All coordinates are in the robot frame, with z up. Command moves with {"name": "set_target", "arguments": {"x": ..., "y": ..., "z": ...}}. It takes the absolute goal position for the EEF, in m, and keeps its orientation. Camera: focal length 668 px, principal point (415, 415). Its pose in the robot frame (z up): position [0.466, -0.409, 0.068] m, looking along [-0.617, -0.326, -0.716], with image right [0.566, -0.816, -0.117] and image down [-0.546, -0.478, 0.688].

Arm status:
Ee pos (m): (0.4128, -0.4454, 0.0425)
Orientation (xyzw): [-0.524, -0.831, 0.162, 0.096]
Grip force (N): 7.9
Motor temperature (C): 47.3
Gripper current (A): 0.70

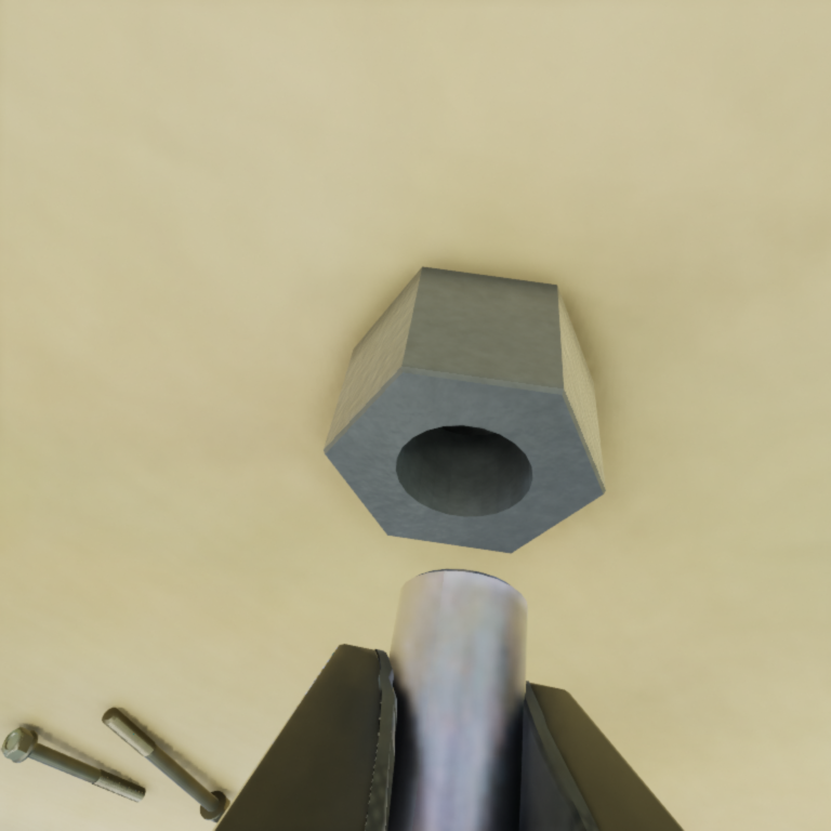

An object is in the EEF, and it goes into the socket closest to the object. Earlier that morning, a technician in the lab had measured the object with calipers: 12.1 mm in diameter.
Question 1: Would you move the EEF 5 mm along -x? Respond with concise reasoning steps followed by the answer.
Now at (0.4128, -0.4454, 0.0425)
Move by (-0.0050, 0.0000, 0.0000)
x: 0.4128 - 0.0050 = 0.4078
y: -0.4454 + 0.0000 = -0.4454
z: 0.0425 + 0.0000 = 0.0425
=> {"name": "set_target", "arguments": {"x": 0.4078, "y": -0.4454, "z": 0.0425}}
